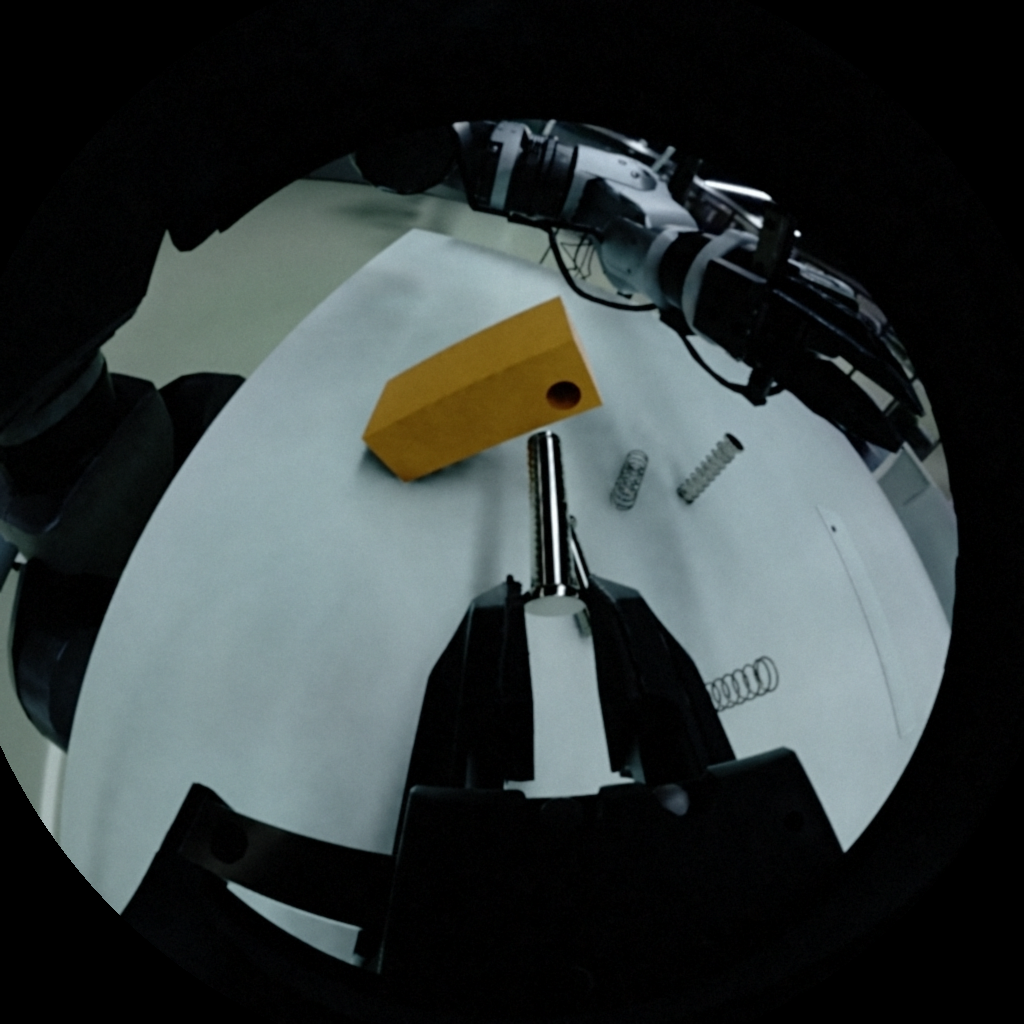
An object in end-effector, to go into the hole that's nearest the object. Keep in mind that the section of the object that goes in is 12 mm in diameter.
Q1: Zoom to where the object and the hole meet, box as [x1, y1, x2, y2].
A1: [440, 340, 690, 590]
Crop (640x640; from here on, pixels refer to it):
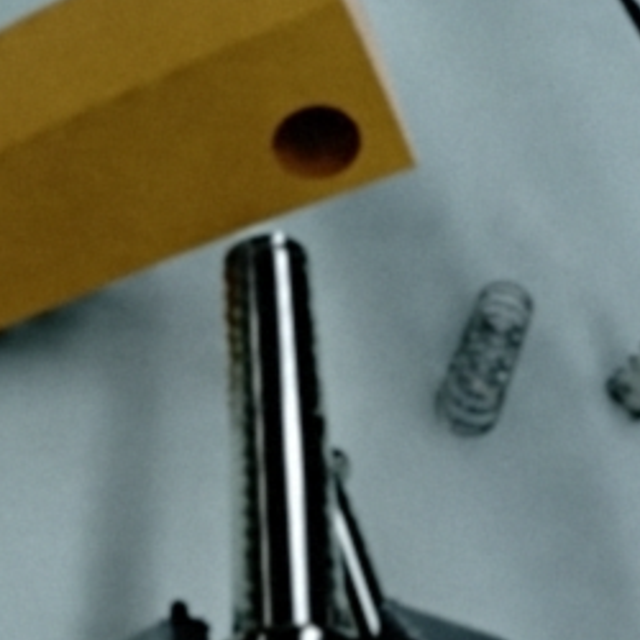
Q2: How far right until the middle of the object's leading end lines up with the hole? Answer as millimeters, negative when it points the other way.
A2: 9.4
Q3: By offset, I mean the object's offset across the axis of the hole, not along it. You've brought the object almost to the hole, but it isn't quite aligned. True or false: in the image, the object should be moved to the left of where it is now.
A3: False
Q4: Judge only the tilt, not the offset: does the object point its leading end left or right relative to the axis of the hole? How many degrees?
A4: 1° right
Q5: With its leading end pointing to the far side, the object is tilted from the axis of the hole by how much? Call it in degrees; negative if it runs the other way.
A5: -6
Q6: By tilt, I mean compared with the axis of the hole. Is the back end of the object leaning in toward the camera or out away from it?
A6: away
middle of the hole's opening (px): [316, 143]
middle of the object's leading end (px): [266, 261]
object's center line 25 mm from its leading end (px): [276, 415]
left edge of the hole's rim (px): [272, 149]
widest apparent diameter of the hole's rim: 90 px
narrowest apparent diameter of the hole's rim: 74 px
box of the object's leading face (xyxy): [221, 229, 311, 291]
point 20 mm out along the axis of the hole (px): [331, 223]
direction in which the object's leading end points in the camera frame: [0.00, -0.83, 0.55]
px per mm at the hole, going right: 6.5
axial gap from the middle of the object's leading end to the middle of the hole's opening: 27.0 mm
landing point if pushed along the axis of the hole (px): [255, 149]
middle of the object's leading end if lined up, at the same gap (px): [336, 255]
